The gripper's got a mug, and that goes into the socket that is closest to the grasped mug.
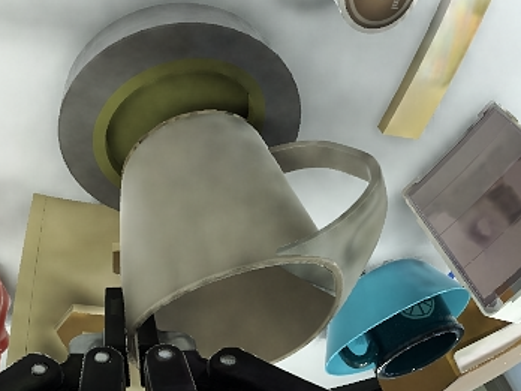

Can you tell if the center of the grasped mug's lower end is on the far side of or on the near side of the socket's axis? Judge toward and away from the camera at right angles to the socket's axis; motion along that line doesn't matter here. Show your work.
Leading end at (195, 173), socket at (183, 138)
Gap along the axis ≈ 9.0 mm
Pushed straight in, it lands at (192, 162)
Its miss has a component of 25.3 px to the far side
Scale that way ≈ 1.38 px/mm
Offset = 25.3 / 1.38 = 18.3 mm
Final answer: Far side

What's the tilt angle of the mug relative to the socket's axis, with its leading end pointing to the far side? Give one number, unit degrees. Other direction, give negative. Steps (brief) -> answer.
Leading end at (195, 173)
50 mm back along its center line: (213, 239)
If it were straight, that would be at (212, 244)
The difference has a component of 4.0 px to the near side
At about 1.28 px/mm, that's 4.0 / 1.28 = 3.1 mm
Its tail end leans asin(3.1 / 50) = 4° that way, so its leading end points to the far side
Final answer: 4

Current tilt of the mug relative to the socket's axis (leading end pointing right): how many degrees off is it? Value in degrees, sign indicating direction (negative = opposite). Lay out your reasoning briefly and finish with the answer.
Leading end at (195, 173)
50 mm back along its center line: (213, 239)
If it were straight, that would be at (212, 244)
The difference has a component of 2.1 px right
At about 2.18 px/mm, that's 2.1 / 2.18 = 1.0 mm
Its tail end leans asin(1.0 / 50) = 1° that way, so its leading end points left
Final answer: -1
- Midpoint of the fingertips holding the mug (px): (127, 306)
